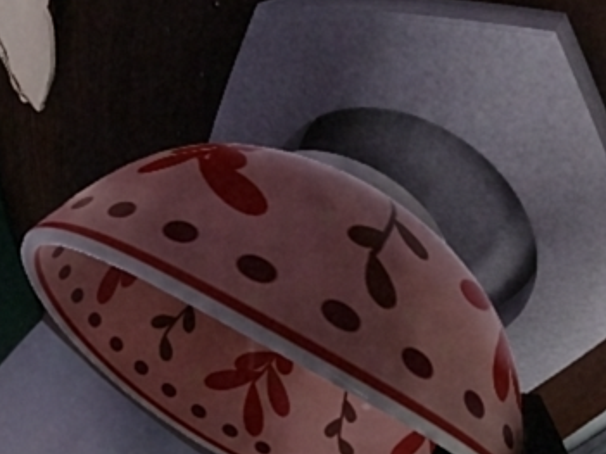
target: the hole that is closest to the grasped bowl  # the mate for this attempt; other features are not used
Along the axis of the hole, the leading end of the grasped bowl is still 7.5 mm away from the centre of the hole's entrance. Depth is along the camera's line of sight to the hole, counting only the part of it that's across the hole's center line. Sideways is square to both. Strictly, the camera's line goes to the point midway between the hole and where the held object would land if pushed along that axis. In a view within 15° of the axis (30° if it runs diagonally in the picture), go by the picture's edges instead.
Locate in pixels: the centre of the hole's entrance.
x=391, y=245

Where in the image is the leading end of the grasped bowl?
x=345, y=236

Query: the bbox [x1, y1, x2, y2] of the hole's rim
[269, 107, 536, 347]

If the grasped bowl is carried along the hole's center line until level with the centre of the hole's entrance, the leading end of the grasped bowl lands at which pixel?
x=358, y=220

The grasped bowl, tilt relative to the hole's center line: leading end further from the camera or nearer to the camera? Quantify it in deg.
Nearer, 9°

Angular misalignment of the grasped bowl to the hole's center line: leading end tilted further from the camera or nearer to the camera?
Nearer

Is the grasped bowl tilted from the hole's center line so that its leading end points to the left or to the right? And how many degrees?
Left, 7°

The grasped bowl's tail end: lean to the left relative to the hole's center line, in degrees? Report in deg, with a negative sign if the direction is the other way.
-7

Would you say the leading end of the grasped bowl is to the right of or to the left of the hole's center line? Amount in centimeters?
Left, 1.11 cm

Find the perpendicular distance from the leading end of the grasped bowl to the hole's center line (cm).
1.11 cm
